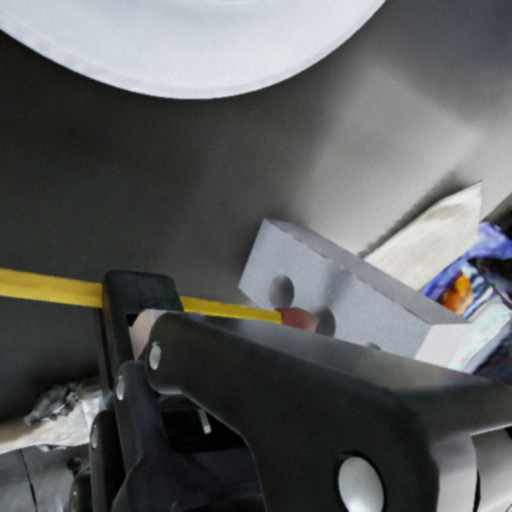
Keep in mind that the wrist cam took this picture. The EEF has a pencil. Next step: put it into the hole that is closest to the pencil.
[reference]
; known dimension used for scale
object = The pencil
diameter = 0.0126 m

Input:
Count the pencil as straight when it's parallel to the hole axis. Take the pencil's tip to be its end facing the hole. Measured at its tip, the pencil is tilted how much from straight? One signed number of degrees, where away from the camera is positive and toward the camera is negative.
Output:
-5°
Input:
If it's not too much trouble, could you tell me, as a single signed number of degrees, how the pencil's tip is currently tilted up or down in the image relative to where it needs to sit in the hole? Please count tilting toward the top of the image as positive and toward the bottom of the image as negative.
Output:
-7°
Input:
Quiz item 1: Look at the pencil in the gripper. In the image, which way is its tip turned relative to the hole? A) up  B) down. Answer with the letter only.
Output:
B
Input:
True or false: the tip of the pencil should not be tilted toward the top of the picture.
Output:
False
